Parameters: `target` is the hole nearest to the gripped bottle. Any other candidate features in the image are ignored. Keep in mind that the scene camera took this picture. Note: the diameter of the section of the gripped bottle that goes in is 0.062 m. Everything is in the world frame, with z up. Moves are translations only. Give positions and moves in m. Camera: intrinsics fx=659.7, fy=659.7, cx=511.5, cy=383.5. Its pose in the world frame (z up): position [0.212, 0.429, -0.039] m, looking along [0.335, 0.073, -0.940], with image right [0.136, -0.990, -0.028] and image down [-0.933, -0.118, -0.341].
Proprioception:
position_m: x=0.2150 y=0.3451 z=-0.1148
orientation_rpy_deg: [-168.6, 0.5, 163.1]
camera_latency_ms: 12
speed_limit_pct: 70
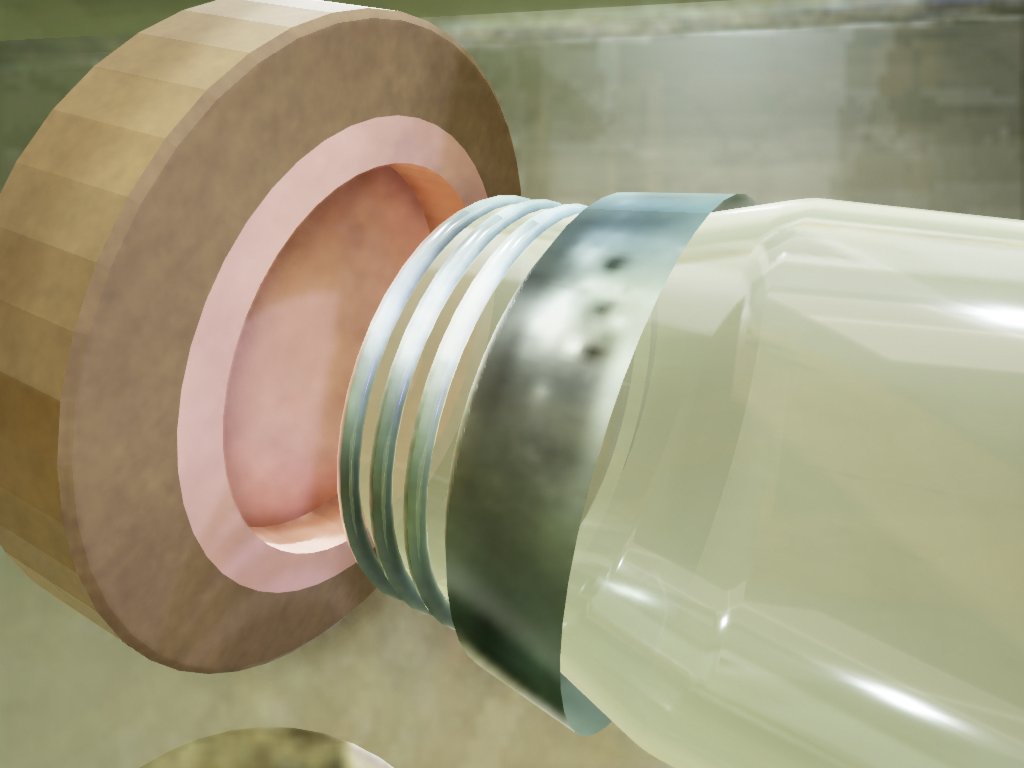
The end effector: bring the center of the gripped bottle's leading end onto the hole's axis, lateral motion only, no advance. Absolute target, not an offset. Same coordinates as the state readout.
x=0.2148 y=0.3452 z=-0.1147
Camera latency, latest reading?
12 ms
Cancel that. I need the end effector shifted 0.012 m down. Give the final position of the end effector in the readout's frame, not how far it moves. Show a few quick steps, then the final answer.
Now at x=0.2150 y=0.3451 z=-0.1148
Move by x=0.0000 y=0.0000 z=-0.0120
x: 0.2150 + 0.0000 = 0.2150
y: 0.3451 + 0.0000 = 0.3451
z: -0.1148 - 0.0120 = -0.1268
Answer: x=0.2150 y=0.3451 z=-0.1268
